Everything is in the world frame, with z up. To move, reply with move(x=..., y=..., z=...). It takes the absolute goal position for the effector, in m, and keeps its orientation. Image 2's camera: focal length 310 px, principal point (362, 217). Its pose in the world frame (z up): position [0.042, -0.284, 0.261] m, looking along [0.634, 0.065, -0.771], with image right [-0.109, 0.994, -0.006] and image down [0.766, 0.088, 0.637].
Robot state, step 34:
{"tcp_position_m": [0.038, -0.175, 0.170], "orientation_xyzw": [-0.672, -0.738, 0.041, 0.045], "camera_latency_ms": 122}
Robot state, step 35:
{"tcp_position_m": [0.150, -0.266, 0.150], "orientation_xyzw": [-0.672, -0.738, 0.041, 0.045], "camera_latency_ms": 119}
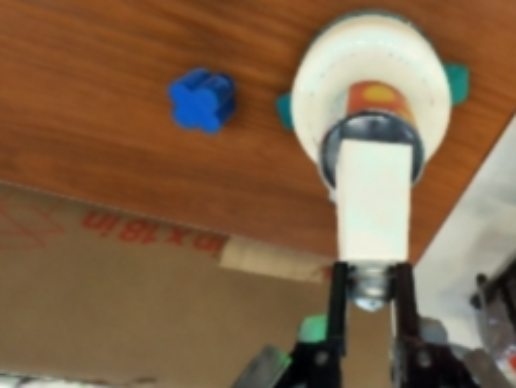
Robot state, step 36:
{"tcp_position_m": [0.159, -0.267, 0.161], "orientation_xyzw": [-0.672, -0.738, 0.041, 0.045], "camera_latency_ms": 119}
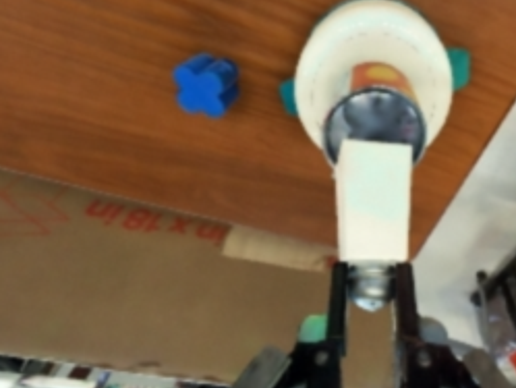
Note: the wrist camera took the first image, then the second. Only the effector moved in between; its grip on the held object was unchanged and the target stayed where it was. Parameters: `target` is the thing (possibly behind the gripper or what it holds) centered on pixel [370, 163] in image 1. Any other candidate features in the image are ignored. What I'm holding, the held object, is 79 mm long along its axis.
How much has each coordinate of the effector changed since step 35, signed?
[0.009, -0.001, 0.011]
